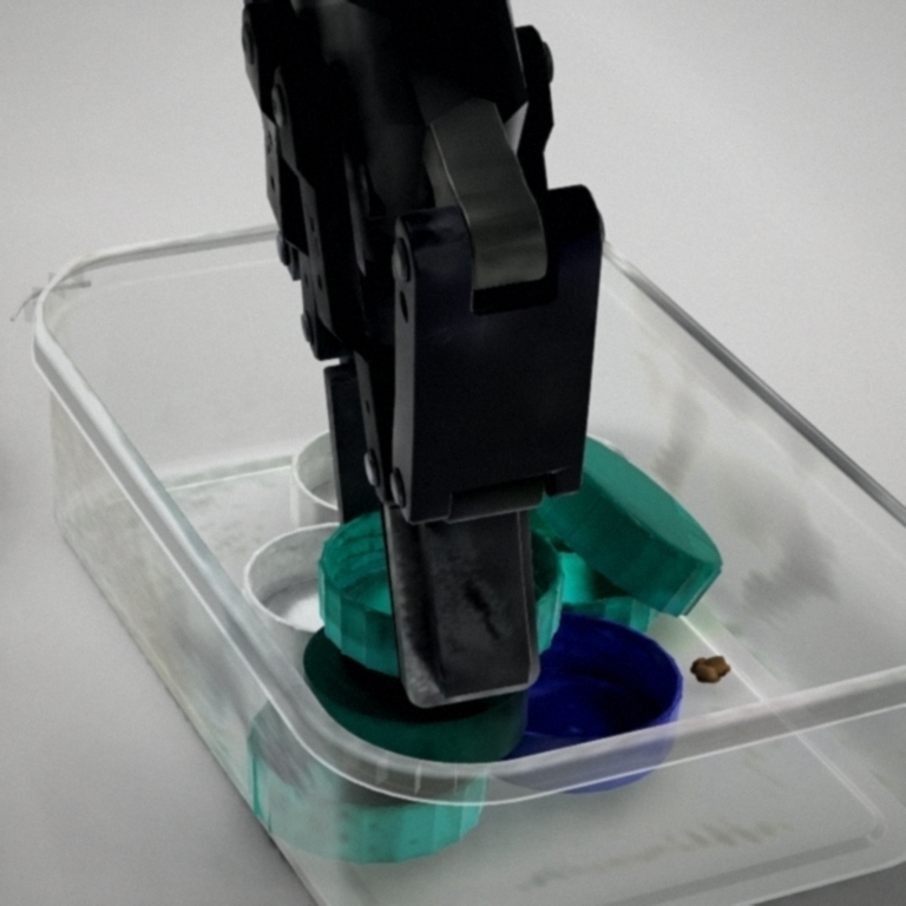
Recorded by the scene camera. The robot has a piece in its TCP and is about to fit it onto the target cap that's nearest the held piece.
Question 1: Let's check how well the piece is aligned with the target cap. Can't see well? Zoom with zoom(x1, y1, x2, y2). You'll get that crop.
zoom(220, 420, 670, 870)
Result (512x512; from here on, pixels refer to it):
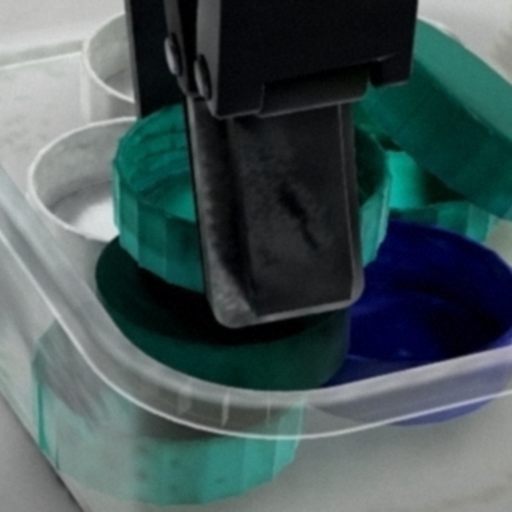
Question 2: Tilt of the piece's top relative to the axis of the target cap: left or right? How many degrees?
0°
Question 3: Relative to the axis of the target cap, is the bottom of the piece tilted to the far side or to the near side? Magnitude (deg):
1° to the near side
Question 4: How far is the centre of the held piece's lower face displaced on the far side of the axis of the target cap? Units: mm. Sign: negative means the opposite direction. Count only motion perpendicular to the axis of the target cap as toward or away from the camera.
+5.1
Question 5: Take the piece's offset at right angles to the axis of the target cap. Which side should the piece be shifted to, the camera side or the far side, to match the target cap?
The camera side, 5.1 mm.
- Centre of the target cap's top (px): (223, 273)
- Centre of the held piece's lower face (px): (249, 232)
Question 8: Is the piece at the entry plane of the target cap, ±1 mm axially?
No
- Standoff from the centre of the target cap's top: 4.1 mm
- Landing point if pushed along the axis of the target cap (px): (248, 255)
